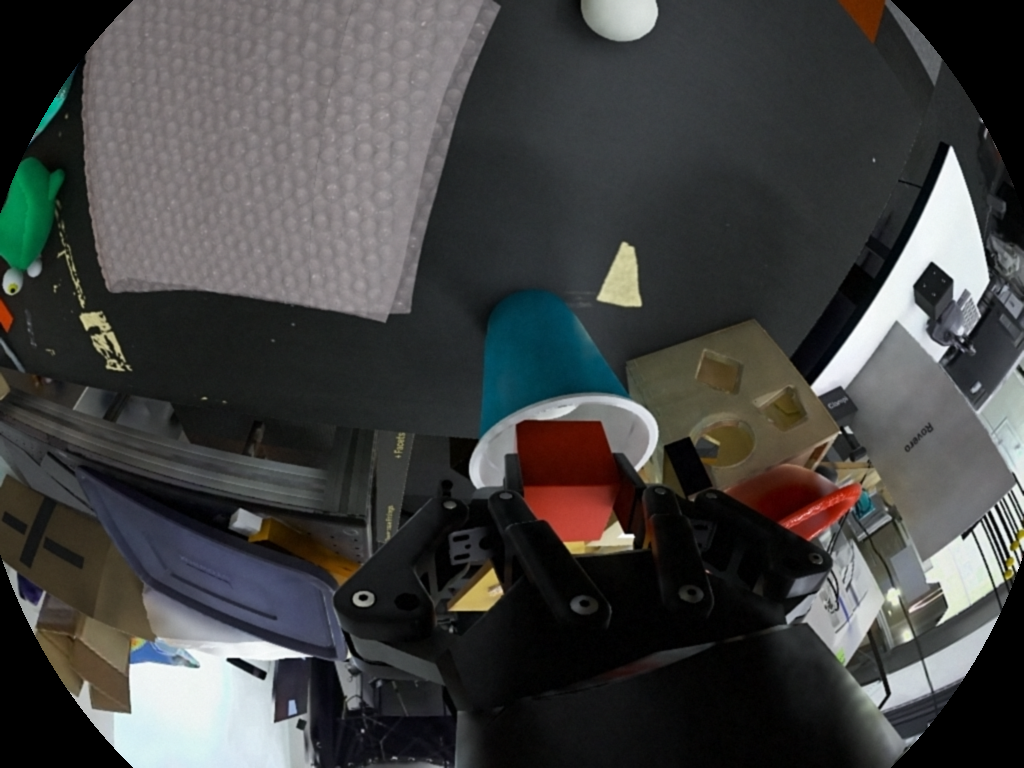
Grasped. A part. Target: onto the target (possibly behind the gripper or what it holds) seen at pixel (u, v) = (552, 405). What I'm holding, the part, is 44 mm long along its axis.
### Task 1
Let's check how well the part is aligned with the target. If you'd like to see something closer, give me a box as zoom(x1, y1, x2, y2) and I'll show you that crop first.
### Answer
zoom(430, 330, 670, 570)
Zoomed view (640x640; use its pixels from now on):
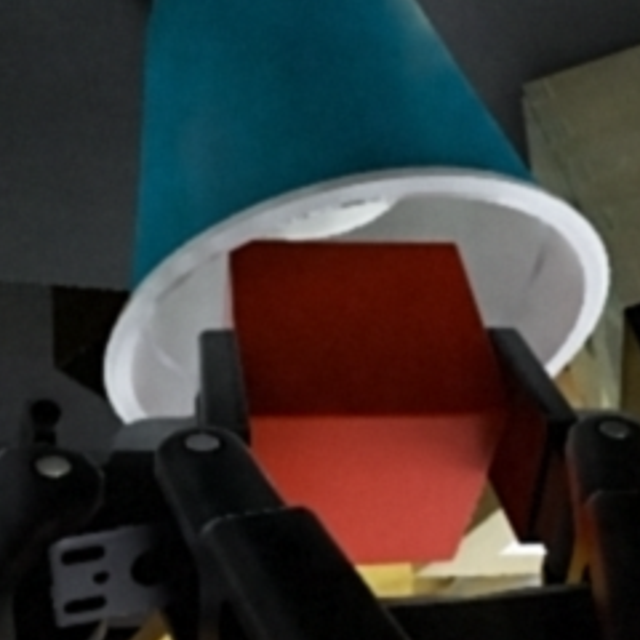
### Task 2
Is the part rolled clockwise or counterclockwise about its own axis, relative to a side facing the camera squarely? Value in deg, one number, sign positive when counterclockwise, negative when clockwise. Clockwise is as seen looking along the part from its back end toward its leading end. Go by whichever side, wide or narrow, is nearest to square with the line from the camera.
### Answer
-14
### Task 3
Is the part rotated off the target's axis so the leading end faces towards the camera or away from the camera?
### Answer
away
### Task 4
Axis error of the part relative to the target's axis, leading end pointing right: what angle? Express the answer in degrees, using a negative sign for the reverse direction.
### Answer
3
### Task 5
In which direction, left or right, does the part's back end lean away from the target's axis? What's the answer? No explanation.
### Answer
left
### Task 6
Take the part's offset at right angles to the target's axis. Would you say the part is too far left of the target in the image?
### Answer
Yes
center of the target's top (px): (327,202)
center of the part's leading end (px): (330,324)
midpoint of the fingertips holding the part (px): (355,377)
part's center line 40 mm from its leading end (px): (356,482)
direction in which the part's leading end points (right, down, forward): [-0.03, -0.55, 0.84]
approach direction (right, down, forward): [-0.13, -0.70, 0.70]
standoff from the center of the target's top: 31.4 mm
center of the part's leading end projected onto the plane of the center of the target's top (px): (302,208)
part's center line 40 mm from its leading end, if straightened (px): (373,503)
